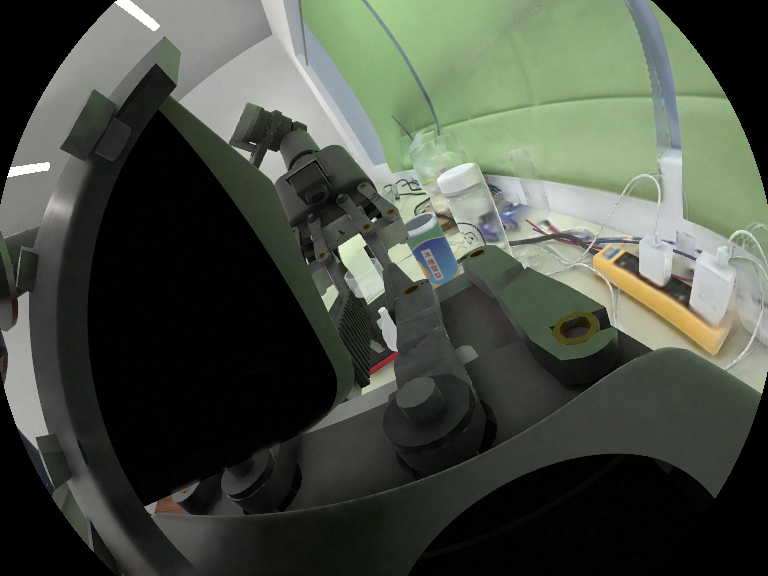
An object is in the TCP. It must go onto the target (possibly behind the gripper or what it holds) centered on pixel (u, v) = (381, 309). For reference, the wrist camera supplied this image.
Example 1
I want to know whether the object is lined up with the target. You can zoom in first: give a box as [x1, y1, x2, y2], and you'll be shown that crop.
[330, 240, 430, 340]
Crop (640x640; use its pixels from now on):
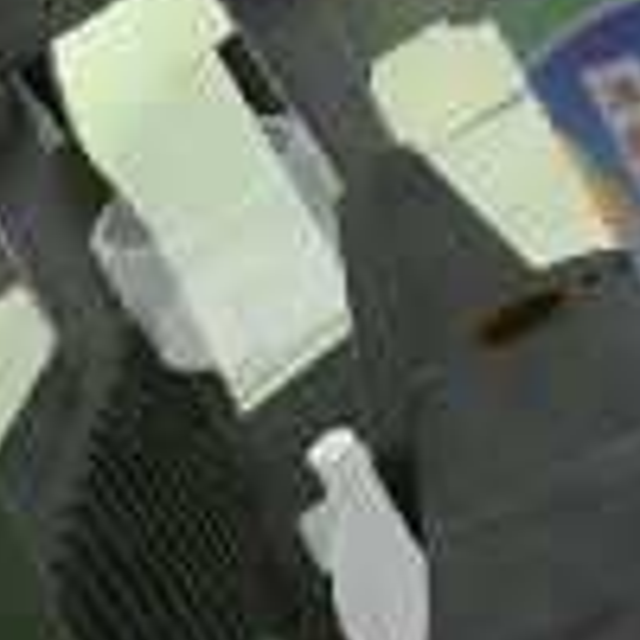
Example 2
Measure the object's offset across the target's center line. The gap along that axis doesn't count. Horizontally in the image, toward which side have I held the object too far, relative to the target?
The right.
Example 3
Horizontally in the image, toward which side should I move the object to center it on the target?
The left.
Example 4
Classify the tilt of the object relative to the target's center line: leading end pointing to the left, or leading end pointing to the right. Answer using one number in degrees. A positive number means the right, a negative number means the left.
-3
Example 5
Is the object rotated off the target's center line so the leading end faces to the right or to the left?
left
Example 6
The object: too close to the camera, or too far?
Too close
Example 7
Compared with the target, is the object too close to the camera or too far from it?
Too close
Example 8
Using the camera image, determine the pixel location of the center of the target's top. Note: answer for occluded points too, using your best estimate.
[331, 445]
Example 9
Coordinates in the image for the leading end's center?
[292, 347]
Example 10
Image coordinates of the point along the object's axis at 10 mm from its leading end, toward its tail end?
[236, 252]
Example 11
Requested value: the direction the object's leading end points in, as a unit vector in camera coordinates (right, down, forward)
[0.43, 0.78, 0.46]
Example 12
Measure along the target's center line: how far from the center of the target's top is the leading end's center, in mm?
13 mm
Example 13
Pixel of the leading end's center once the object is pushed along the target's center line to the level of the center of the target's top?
[370, 462]
